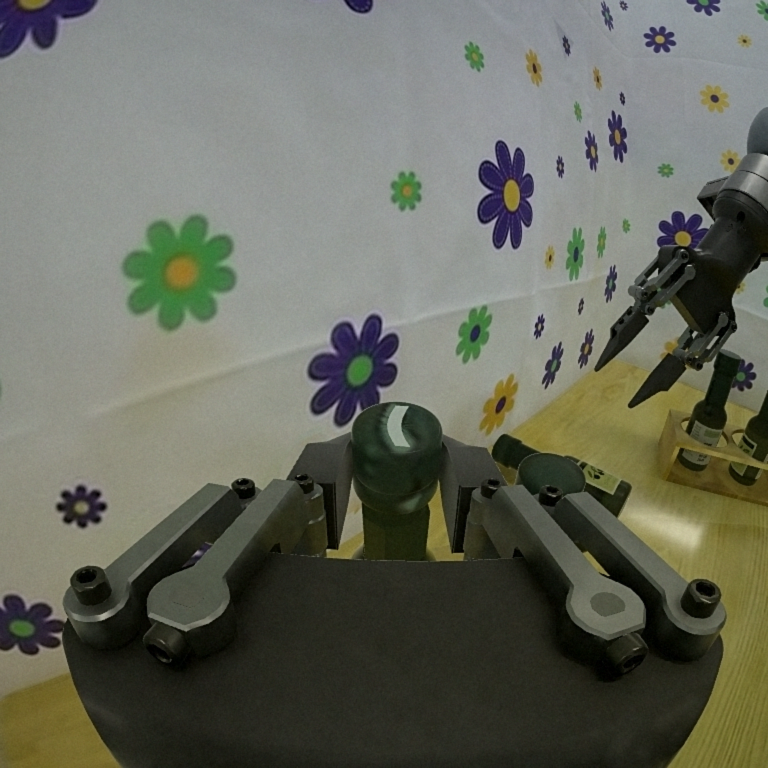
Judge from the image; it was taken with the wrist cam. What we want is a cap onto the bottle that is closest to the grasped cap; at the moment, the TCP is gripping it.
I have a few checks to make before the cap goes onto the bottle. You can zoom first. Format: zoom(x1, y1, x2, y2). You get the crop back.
zoom(310, 400, 490, 580)
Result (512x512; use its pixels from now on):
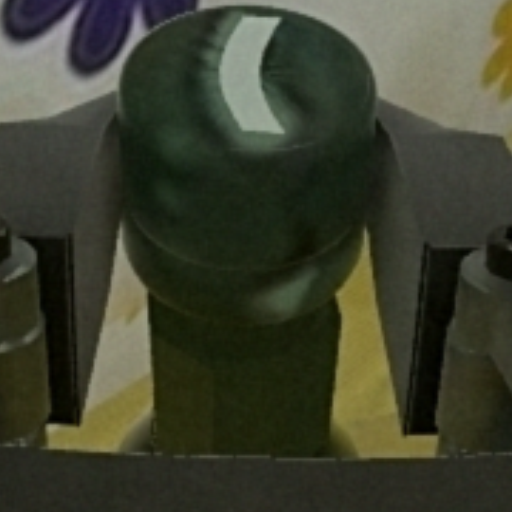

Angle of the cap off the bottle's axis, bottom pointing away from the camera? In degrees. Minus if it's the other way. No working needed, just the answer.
5

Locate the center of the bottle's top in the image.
x=241, y=298

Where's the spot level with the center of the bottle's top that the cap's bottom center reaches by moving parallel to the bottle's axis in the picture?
x=241, y=266

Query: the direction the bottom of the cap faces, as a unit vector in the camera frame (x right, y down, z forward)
[-0.01, 0.86, 0.51]

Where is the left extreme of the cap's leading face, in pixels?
x=125, y=238

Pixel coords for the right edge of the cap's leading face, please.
x=359, y=243

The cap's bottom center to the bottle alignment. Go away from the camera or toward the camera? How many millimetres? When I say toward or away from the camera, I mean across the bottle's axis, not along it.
toward, 6.3 mm

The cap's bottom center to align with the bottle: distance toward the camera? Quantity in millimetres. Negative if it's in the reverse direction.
6.3

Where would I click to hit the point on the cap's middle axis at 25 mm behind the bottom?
x=247, y=95
